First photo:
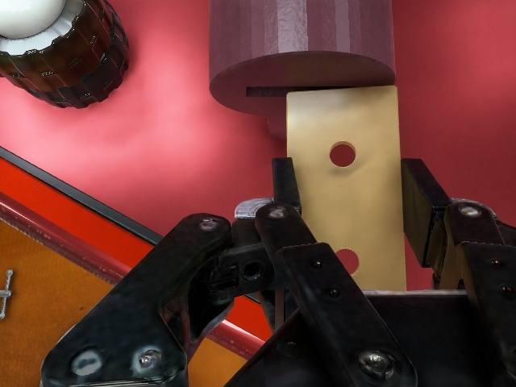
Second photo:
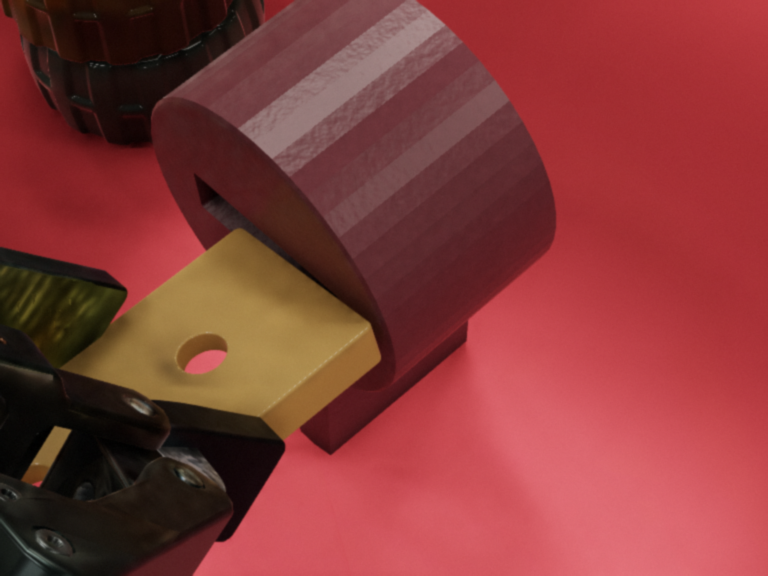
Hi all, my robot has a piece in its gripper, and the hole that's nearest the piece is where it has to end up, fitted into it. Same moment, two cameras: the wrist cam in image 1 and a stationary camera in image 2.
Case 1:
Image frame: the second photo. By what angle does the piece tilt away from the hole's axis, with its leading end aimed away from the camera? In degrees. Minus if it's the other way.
0

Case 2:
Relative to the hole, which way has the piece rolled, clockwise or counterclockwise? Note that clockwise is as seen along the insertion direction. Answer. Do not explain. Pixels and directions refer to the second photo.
Counterclockwise

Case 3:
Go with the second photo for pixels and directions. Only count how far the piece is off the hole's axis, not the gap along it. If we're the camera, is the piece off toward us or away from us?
toward us

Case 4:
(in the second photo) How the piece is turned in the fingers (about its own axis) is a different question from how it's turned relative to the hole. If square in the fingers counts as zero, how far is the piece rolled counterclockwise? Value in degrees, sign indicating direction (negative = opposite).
+10

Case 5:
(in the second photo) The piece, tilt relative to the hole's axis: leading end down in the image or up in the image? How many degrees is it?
1° down
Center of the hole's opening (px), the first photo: (300, 91)
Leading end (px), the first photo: (340, 92)
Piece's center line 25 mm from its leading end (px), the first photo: (342, 158)
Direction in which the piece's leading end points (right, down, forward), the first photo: [0.00, -0.99, 0.13]
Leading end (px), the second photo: (310, 290)
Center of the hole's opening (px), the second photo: (267, 250)
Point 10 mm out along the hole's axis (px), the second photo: (227, 281)
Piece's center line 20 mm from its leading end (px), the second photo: (227, 355)
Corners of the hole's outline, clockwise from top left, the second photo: (193, 171), (338, 297), (343, 330), (201, 206)
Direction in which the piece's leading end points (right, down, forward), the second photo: [0.74, -0.59, 0.33]
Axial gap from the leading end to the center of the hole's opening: 1.6 mm
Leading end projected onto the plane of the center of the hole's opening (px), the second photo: (316, 285)
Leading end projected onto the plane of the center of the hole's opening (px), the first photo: (340, 88)

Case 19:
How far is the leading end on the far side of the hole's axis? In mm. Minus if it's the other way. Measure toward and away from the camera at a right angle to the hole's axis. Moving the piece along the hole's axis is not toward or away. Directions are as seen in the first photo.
-0.4
